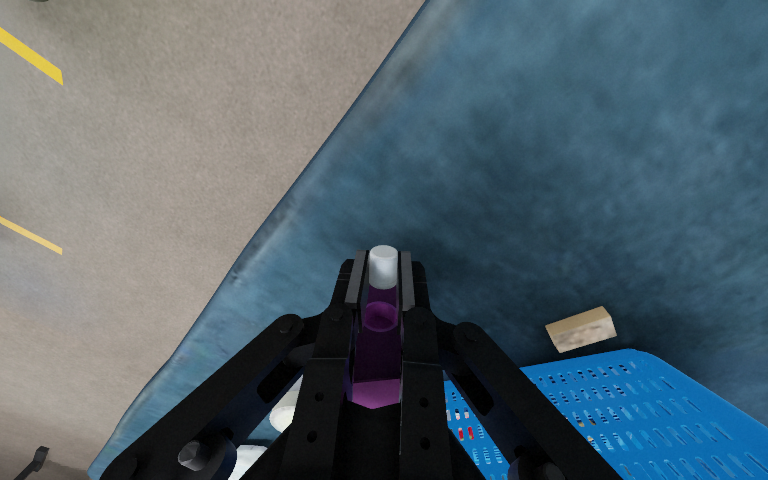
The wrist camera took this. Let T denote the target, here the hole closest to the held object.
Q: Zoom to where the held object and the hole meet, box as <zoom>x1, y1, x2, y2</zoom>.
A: <zoom>340, 220, 460, 340</zoom>
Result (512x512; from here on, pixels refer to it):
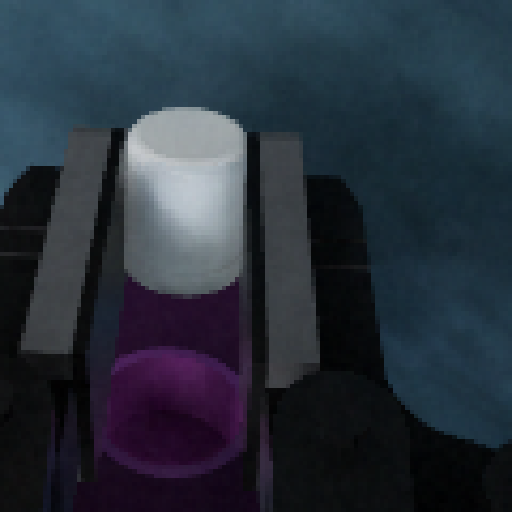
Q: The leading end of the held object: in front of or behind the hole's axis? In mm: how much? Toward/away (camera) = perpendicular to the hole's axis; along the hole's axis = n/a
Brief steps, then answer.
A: Leading end at x=183, y=256, hole at x=170, y=407
Gap along the axis ≈ 24.9 mm
Pushed straight in, it lands at x=172, y=394
Its miss has a component of 13.6 px away from the viewer
Scale that way ≈ 5.35 px/mm
Offset = 13.6 / 5.35 = 2.5 mm
Final answer: behind, 2.5 mm
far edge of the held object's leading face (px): x=186, y=219
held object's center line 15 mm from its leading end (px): x=187, y=159
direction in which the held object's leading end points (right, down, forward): [-0.04, 0.88, 0.48]
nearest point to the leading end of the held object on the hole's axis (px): x=181, y=268
